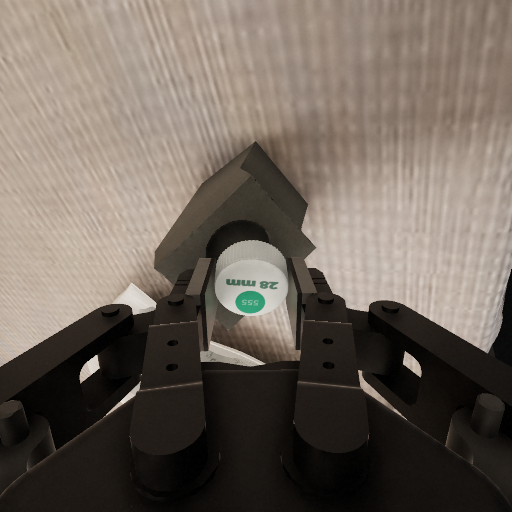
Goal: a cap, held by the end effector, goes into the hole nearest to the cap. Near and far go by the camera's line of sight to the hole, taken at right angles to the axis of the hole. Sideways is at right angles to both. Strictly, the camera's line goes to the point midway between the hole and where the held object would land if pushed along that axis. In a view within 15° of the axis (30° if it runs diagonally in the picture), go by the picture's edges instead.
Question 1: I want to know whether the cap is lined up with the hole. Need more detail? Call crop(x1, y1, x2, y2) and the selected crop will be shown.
crop(160, 180, 320, 340)
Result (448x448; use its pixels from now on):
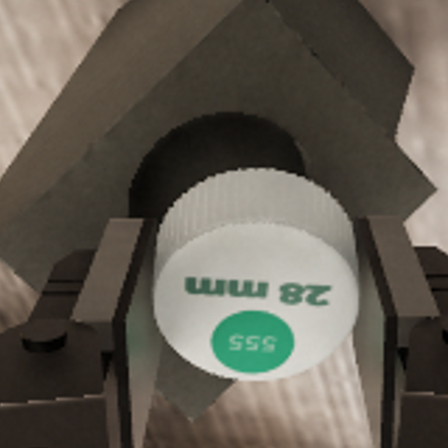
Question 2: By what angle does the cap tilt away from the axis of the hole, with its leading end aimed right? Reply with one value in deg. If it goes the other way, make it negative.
+17.6
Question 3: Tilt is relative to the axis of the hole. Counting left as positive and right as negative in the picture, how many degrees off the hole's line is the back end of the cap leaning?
17.6°
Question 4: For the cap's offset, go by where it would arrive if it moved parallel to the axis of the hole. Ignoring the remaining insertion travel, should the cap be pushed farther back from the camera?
No.
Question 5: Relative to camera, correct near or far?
Near
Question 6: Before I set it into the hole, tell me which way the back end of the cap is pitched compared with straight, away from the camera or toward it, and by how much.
Away from the camera by 6.8°
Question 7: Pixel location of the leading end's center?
[256, 252]
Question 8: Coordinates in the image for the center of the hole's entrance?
[225, 207]
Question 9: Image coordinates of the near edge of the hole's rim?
[175, 127]
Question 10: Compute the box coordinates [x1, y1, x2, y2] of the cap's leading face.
[155, 167, 355, 329]
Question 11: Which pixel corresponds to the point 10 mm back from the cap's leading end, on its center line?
[256, 292]
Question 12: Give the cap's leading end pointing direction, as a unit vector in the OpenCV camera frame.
[-0.02, -0.56, 0.83]
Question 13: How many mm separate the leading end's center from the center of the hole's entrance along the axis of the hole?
15.2 mm
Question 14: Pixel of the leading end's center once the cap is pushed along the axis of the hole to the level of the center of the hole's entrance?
[235, 219]
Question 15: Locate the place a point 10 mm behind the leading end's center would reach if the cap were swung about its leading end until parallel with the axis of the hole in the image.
[271, 277]
